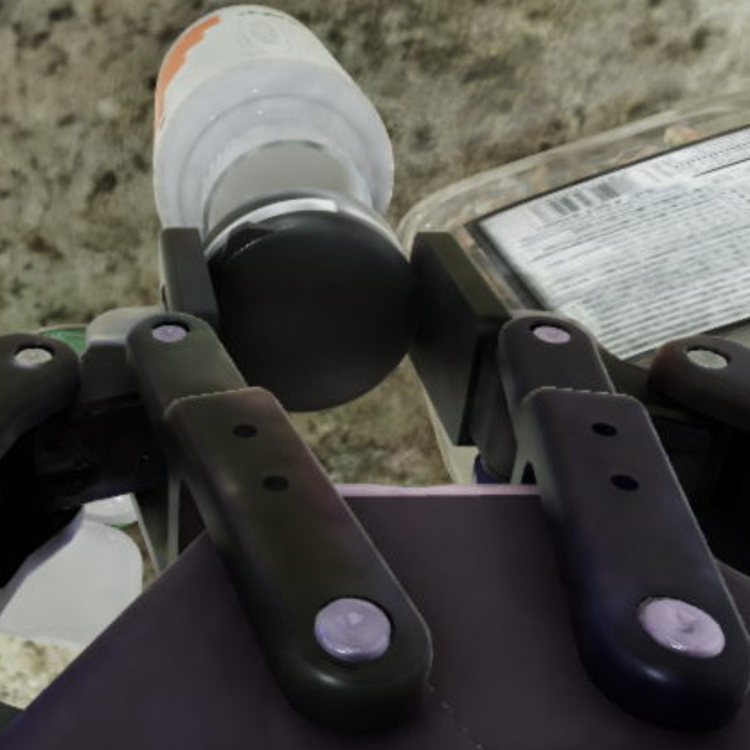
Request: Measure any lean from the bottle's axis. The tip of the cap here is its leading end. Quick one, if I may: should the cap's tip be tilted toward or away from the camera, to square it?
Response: Away
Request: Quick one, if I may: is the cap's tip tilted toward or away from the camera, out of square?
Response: Toward
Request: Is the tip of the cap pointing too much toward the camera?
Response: Yes
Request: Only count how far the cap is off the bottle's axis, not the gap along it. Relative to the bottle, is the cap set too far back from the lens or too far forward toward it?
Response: Too far back from the lens, 10.3 mm.
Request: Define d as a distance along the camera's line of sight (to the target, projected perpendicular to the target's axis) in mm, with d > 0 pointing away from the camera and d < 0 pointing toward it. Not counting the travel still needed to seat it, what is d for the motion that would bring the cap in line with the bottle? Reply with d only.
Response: -10.3
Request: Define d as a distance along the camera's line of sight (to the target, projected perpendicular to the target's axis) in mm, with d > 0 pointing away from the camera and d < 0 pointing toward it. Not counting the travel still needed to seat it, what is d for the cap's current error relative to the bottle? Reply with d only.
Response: 10.3
